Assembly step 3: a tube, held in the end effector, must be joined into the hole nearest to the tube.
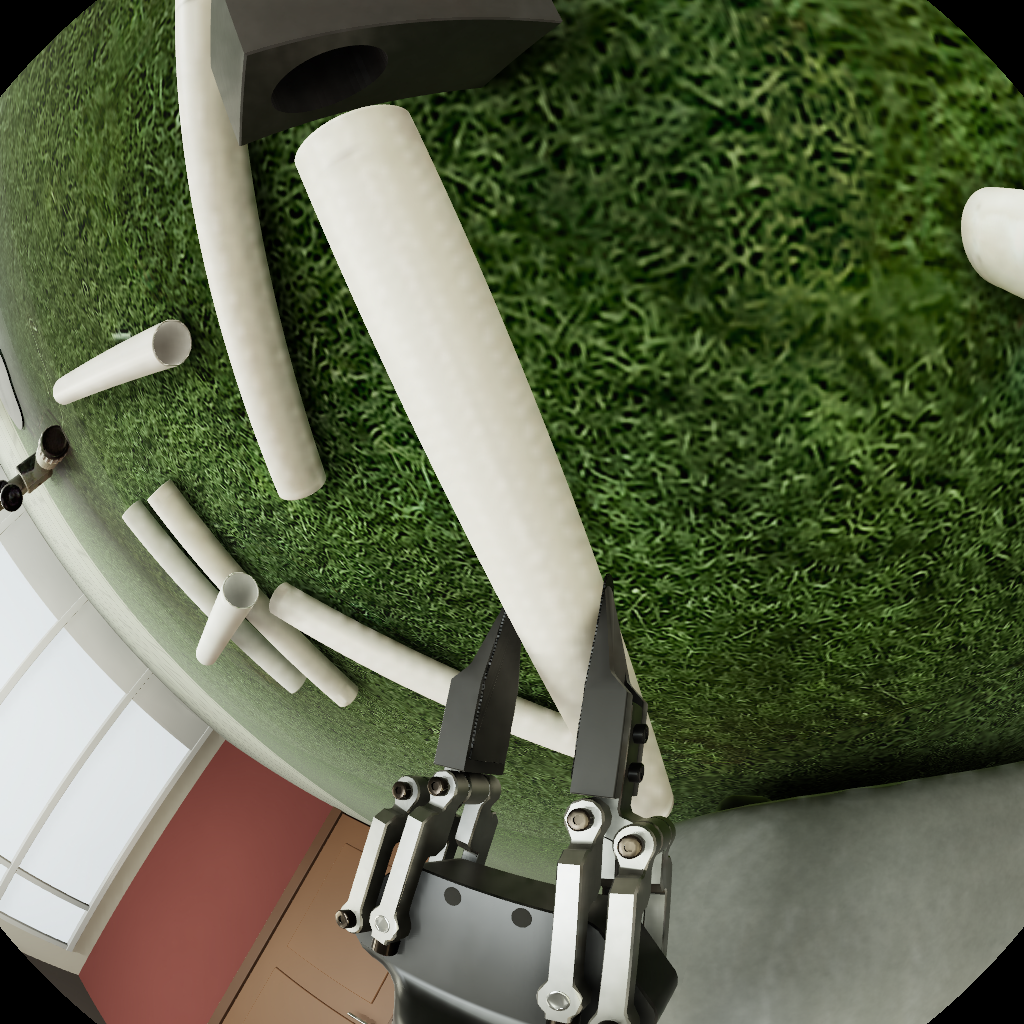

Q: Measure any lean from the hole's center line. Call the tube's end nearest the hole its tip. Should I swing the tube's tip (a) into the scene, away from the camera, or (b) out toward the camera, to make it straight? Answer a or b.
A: b

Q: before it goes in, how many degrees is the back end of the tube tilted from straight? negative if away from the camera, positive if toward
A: +6°
